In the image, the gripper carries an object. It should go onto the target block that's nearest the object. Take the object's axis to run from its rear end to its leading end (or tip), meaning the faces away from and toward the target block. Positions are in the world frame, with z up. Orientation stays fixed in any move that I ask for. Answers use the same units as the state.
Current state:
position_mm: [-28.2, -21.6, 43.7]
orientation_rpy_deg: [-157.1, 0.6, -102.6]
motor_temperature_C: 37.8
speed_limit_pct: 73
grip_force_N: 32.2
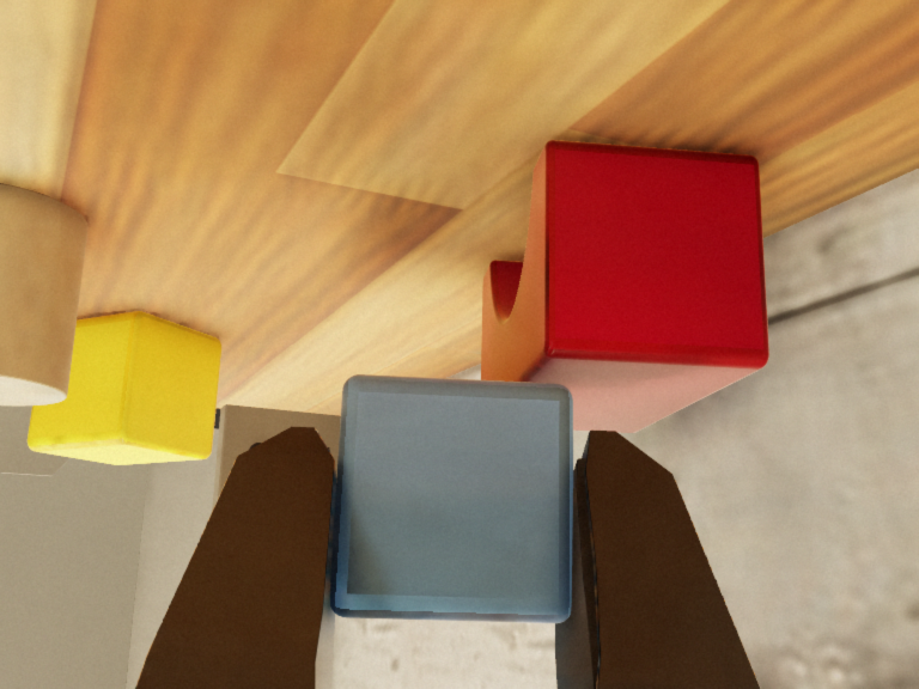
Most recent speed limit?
73%
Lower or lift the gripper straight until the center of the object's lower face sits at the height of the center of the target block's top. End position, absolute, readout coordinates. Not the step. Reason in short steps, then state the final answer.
Now at [-28.2, -21.6, 43.7]
Move by [0.0, 0.0, -3.8]
x: -28.2 + 0.0 = -28.2
y: -21.6 + 0.0 = -21.6
z: 43.7 - 3.8 = 39.9
So: [-28.2, -21.6, 39.9]
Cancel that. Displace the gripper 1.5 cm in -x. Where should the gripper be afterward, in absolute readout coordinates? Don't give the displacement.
[-43.2, -21.6, 43.7]
